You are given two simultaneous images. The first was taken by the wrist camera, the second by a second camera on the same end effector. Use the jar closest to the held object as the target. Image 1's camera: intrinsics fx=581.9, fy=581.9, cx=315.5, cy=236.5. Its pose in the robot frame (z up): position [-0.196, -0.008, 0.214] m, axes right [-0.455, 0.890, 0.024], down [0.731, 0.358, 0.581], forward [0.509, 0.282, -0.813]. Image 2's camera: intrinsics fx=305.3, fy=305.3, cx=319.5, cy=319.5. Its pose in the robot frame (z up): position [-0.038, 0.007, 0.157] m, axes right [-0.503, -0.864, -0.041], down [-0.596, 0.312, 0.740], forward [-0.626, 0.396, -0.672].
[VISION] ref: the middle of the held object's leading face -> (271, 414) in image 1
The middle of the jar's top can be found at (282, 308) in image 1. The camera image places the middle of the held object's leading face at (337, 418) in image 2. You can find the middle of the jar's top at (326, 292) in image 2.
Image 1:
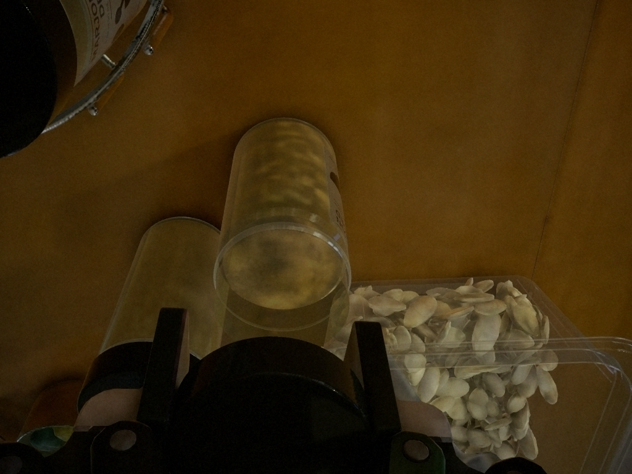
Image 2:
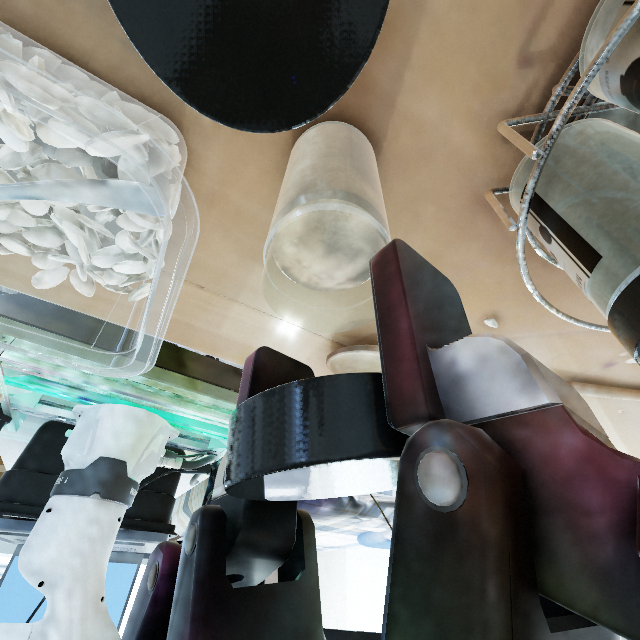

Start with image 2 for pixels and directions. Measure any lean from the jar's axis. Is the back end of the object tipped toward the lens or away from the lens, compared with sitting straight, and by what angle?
Away from the lens, 7°
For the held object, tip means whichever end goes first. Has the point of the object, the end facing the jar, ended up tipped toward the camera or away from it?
Toward the camera
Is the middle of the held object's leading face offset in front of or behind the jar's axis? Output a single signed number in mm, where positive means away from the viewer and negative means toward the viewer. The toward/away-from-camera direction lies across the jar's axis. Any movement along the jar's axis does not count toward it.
0
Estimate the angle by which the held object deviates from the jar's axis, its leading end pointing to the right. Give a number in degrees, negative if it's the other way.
-7
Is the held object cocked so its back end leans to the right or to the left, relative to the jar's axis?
Right
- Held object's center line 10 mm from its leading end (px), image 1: (270, 447)
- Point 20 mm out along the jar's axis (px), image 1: (280, 360)
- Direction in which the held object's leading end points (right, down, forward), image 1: [-0.05, -0.43, 0.90]
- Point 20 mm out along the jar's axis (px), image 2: (324, 345)
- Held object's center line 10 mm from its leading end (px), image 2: (343, 469)
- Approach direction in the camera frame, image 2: [0.04, -0.74, 0.67]
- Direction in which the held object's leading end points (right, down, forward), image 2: [-0.09, -0.81, 0.58]
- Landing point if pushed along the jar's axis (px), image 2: (337, 293)
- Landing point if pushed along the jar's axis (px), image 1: (276, 300)
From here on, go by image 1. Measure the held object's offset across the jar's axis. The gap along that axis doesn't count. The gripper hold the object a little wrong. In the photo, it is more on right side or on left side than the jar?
Left side
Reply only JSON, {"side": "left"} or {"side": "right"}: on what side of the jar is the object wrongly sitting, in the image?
{"side": "left"}
